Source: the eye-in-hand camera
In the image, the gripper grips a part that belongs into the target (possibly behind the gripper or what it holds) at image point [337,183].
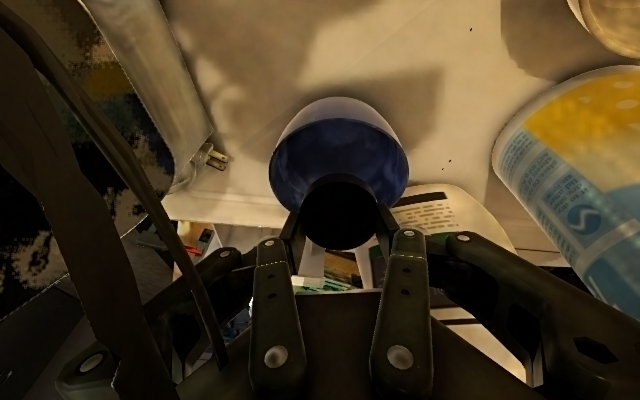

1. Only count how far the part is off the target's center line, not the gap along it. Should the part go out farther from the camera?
Yes

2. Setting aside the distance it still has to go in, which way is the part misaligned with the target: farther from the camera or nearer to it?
Nearer

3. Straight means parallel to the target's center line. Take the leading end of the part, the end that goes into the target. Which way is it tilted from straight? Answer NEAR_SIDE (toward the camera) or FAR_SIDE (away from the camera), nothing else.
FAR_SIDE
